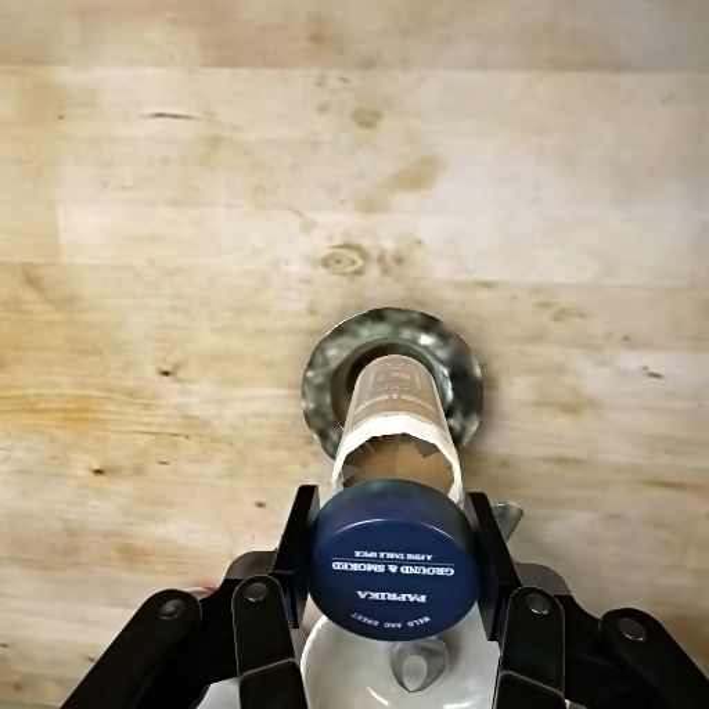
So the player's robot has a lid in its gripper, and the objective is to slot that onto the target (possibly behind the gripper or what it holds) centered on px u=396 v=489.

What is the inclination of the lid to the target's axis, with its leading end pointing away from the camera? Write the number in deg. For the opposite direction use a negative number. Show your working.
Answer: Leading end at (391, 542)
10 mm back along its center line: (391, 568)
If it were straight, that would be at (391, 564)
The difference has a component of 4.9 px farther from the camera
At about 2.86 px/mm, that's 4.9 / 2.86 = 1.7 mm
Its rear end leans asin(1.7 / 10) = 10° that way, so its leading end points closer to the camera
So: -10
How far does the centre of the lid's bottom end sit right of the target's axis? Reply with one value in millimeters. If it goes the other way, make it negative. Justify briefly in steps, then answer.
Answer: Leading end at (391, 542), target at (396, 489)
Gap along the axis ≈ 14.0 mm
Pushed straight on, it lands at (391, 516)
Its miss has a component of 6.5 px left
Scale that way ≈ 2.87 px/mm
Offset = 6.5 / 2.87 = 2.3 mm
So: -2.3
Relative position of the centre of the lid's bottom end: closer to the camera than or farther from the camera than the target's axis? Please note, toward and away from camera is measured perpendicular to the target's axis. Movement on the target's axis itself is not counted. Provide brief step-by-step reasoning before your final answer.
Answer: Leading end at (391, 542), target at (396, 489)
Gap along the axis ≈ 14.0 mm
Pushed straight on, it lands at (391, 516)
Its miss has a component of 27.3 px farther from the camera
Scale that way ≈ 2.56 px/mm
Offset = 27.3 / 2.56 = 10.7 mm
So: Farther
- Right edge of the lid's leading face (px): (473, 543)
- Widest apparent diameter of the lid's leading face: 162 px
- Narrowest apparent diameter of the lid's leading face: 120 px
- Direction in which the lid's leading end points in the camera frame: [0.07, -0.40, 0.91]
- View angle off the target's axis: 31°
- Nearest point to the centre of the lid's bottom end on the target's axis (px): (397, 513)
